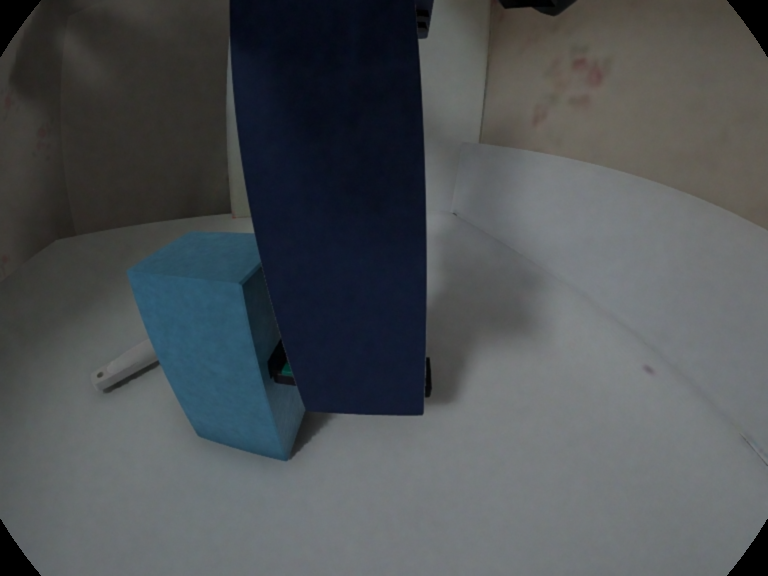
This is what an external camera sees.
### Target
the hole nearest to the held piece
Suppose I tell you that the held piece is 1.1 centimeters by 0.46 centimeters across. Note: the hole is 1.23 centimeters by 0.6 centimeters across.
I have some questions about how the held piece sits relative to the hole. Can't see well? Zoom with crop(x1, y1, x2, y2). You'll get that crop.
crop(210, 300, 310, 400)
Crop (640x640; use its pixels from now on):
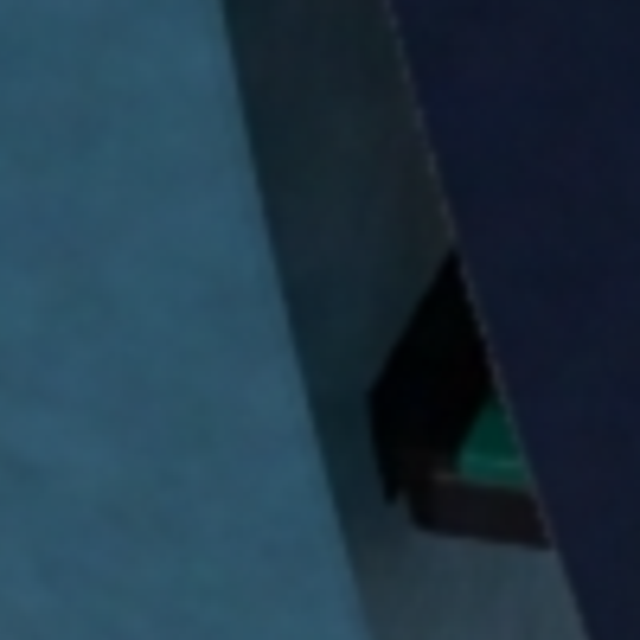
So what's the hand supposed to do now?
Twist the held piece 2 deg counterclockwise, as seen from its back end. Move the held piece 1.9 mm up in the image and 1.3 mm towards the camera. Then guide it straight in.
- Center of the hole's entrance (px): [432, 356]
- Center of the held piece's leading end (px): [443, 407]
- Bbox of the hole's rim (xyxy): [368, 224, 488, 504]
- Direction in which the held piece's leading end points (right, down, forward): [-1.00, -0.06, 0.06]
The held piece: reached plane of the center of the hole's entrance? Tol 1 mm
Yes
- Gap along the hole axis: 0.3 mm
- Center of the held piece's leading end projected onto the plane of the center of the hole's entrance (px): [436, 406]
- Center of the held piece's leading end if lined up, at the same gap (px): [439, 358]
